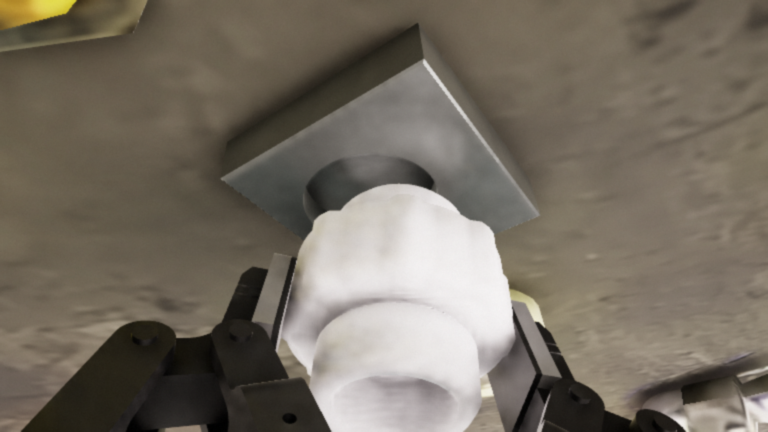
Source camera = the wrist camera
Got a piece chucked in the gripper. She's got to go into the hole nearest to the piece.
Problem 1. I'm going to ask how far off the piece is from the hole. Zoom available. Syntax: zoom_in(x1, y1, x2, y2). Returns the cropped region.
zoom_in(200, 32, 600, 432)
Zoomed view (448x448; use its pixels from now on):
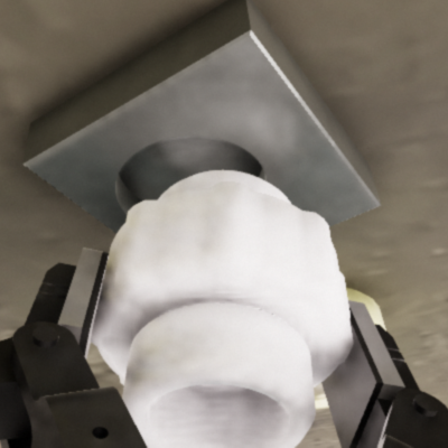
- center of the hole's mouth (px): x=191, y=191
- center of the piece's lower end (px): x=223, y=221
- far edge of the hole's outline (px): x=195, y=236
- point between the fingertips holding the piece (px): x=217, y=307
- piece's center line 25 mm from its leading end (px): x=221, y=286
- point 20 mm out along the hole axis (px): x=193, y=245
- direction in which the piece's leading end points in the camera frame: [0.04, -0.67, 0.74]
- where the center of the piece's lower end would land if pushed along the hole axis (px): x=221, y=200
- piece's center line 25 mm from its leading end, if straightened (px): x=229, y=294

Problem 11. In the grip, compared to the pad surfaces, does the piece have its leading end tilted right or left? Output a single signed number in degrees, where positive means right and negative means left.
-1

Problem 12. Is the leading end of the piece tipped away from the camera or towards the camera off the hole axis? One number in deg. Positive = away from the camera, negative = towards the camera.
+8

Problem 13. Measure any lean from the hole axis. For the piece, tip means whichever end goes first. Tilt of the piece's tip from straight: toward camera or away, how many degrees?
Away, 8°

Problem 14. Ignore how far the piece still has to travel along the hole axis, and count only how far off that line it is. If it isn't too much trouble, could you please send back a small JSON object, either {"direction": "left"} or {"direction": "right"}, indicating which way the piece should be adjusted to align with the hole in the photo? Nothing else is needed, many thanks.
{"direction": "left"}

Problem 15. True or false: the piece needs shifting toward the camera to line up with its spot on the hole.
True
